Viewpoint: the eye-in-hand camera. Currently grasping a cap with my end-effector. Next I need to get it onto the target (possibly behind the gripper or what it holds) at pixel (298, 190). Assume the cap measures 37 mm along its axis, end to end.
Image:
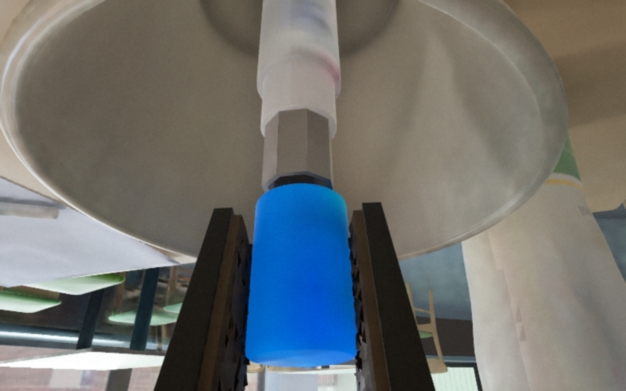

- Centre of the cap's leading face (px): [301, 208]
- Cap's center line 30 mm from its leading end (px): [301, 324]
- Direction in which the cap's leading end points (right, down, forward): [-0.02, -0.84, 0.55]
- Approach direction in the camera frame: [-0.02, -0.88, 0.47]
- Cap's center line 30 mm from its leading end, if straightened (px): [301, 326]
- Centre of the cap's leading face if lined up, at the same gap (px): [298, 200]

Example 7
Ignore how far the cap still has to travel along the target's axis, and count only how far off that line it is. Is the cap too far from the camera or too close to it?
Too far from the camera, by 5 mm.

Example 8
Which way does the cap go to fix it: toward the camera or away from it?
Toward the camera, 5 mm.

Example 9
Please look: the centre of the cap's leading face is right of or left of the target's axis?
Right

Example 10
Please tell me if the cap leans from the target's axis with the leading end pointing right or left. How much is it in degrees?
0°

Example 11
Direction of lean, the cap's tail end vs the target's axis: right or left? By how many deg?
0°

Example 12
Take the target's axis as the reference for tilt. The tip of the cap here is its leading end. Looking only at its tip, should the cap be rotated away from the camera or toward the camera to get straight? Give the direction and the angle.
Toward the camera, 5°

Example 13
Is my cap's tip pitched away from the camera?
Yes.
